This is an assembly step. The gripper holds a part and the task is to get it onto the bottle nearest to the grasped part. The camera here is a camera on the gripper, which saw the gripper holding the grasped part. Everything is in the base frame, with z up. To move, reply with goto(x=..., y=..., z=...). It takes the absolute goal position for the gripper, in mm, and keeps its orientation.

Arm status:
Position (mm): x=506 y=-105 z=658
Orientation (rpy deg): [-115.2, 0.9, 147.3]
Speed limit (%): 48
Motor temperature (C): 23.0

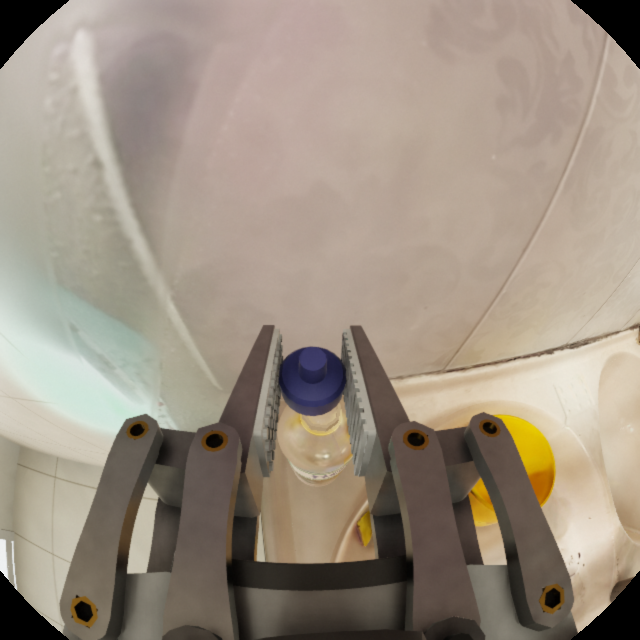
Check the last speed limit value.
48%
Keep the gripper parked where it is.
goto(x=506, y=-105, z=658)
